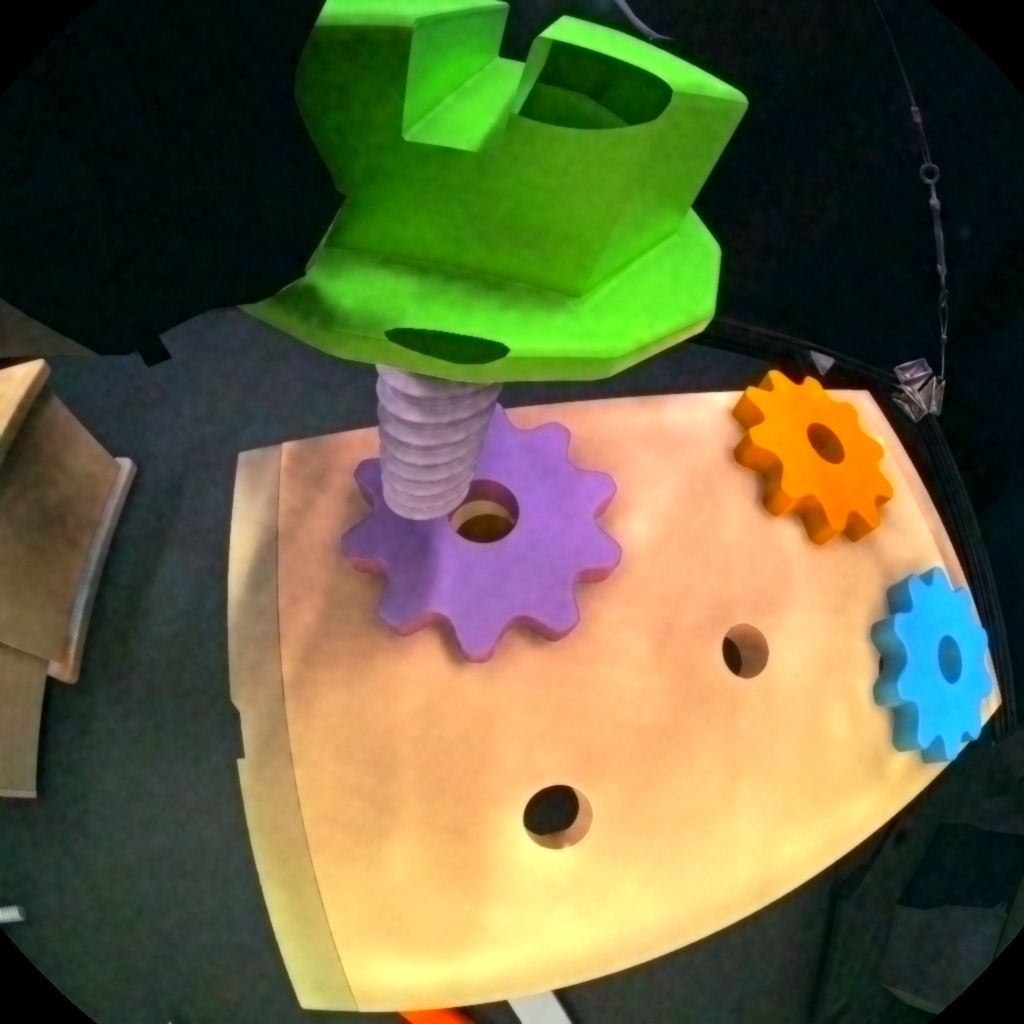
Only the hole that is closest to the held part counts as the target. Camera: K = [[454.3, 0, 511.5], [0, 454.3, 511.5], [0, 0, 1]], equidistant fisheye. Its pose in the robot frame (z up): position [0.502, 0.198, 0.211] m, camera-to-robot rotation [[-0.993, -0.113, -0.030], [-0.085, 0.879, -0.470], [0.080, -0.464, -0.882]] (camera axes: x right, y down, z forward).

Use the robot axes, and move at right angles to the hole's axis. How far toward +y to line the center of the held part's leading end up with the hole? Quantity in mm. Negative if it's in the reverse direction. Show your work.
Move to the right ≈ 10.1 mm, along [-0.98, -0.20, 0.00]
Move further from the camera ≈ 4.9 mm, along [0.20, -0.98, 0.00]
y: 10.1 × -0.2 + 4.9 × -0.98 = -6.8 mm
Answer: -6.8
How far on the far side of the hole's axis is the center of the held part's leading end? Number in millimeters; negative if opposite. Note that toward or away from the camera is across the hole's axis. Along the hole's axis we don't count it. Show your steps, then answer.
Lower end at (420, 491), hole at (483, 509)
Gap along the axis ≈ 16.4 mm
Pushed straight in, it lands at (429, 537)
Its miss has a component of 24.2 px nearer to the camera
Scale that way ≈ 4.91 px/mm
Offset = 24.2 / 4.91 = 4.9 mm
Answer: -4.9
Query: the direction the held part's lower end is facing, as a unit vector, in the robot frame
[0.15, -0.06, -0.99]
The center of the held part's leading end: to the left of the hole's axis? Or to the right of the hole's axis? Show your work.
Lower end at (420, 491), hole at (483, 509)
Gap along the axis ≈ 16.4 mm
Pushed straight in, it lands at (429, 537)
Its miss has a component of 55.3 px to the left
Scale that way ≈ 5.47 px/mm
Offset = 55.3 / 5.47 = 10.1 mm
Answer: Left
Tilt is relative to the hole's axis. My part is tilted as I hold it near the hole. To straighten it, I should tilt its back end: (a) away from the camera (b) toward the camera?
a
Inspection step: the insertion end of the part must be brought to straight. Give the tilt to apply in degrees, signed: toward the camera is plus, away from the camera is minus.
5°
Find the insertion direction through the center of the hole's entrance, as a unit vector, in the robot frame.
[0.00, 0.00, -1.00]
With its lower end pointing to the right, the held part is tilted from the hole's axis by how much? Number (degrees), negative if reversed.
-8
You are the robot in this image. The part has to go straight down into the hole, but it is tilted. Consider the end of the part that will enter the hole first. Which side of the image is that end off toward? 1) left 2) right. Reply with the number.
1
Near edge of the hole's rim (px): (486, 542)
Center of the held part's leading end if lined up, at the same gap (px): (485, 459)
